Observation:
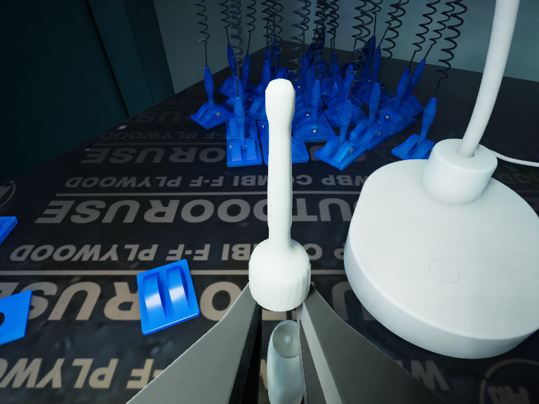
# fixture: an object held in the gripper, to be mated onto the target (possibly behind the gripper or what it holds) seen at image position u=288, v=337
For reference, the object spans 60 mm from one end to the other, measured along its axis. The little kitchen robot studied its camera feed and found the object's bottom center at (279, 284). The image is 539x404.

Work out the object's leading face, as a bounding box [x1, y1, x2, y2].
[249, 259, 310, 312]
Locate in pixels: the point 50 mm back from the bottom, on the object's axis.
(280, 135)
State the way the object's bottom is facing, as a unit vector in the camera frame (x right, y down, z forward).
[0.02, 0.75, 0.66]
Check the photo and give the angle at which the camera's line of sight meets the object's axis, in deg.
34 deg
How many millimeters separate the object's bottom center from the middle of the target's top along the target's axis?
48.1 mm
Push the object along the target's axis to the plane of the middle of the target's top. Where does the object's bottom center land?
(279, 348)
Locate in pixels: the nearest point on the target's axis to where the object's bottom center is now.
(292, 271)
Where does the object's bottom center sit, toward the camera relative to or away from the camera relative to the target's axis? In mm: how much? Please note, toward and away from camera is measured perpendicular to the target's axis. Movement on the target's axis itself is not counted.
Toward, 4.6 mm
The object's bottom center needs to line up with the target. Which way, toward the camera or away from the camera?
Away
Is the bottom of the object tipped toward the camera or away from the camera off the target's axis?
Toward
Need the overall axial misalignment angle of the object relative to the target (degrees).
2 deg
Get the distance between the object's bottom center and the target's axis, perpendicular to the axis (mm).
5.9 mm
